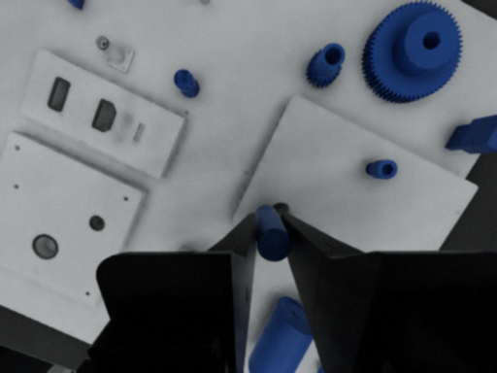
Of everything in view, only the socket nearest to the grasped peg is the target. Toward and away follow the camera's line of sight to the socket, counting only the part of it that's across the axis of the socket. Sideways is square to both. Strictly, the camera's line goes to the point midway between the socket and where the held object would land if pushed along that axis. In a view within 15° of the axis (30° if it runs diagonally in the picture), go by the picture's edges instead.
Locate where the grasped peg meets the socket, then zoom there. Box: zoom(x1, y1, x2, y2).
zoom(220, 160, 320, 260)
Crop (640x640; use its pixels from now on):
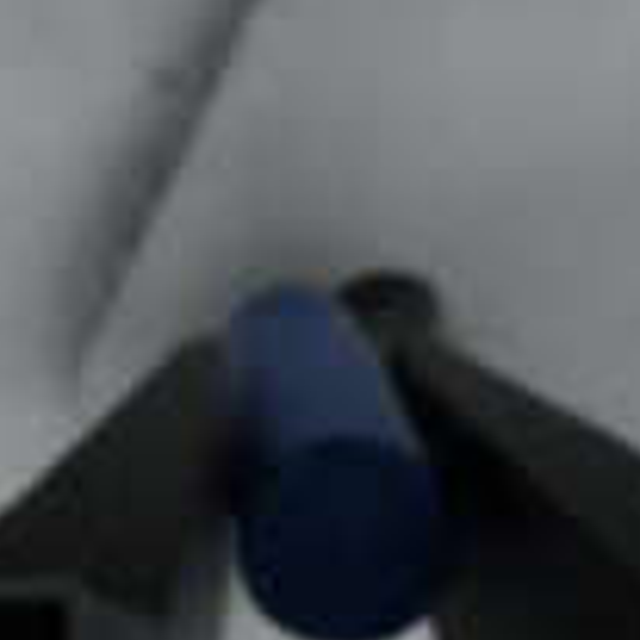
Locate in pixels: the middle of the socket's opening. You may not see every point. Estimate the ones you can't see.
[387, 341]
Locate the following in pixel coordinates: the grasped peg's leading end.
[290, 350]
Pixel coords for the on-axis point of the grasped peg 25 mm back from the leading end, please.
[316, 424]
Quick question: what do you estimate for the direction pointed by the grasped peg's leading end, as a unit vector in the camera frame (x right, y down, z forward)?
[0.00, -0.12, 0.99]
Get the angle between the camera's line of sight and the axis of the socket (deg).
18
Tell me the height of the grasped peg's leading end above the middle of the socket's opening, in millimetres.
1.9
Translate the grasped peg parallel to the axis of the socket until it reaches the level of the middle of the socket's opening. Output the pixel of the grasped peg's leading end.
[289, 345]
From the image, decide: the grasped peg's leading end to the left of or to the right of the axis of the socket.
Left
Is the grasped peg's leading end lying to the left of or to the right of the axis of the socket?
Left
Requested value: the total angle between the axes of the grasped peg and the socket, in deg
1
